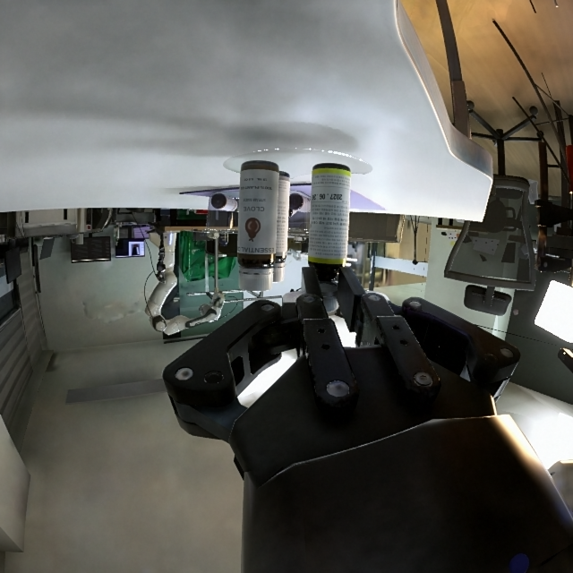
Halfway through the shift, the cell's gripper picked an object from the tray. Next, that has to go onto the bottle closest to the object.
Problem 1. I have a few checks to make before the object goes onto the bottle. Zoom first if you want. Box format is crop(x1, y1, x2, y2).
crop(260, 240, 360, 340)
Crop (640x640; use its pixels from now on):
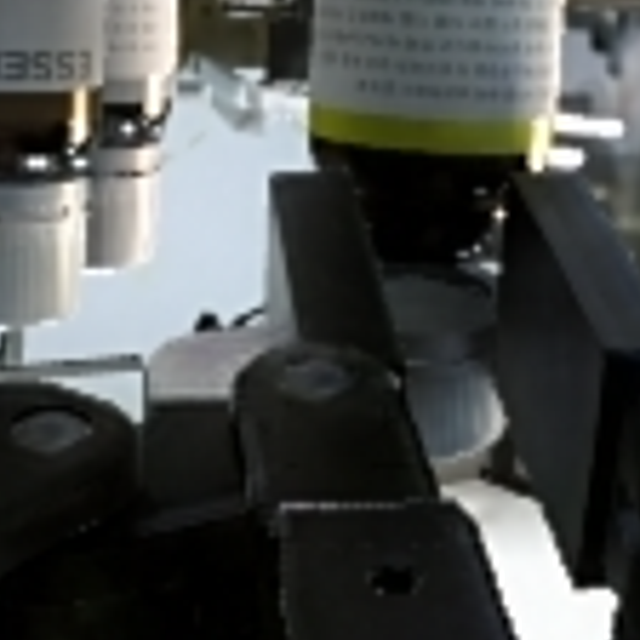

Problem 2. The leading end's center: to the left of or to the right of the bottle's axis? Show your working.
Leading end at [409, 289], bottle at [423, 250]
Gap along the axis ≈ 3.8 mm
Pushed straight on, it lands at [411, 251]
Its miss has a component of 11.2 px to the left
Scale that way ≈ 10.29 px/mm
Offset = 11.2 / 10.29 = 1.1 mm
Final answer: Left

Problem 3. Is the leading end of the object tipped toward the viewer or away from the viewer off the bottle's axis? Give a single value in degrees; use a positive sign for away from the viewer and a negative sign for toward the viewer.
-11

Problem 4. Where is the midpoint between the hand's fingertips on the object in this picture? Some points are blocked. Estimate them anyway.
[420, 273]

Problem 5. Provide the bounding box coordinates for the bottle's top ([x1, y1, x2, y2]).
[341, 235, 504, 265]

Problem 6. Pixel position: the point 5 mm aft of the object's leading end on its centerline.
[406, 336]

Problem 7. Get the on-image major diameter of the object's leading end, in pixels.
220

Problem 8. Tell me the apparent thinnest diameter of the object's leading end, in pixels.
81

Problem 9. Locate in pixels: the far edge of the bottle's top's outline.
[423, 236]

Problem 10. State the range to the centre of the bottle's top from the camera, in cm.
18.1 cm

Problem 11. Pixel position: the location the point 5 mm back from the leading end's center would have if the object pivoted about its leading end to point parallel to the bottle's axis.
[405, 339]

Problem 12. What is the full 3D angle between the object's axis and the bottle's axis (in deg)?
11
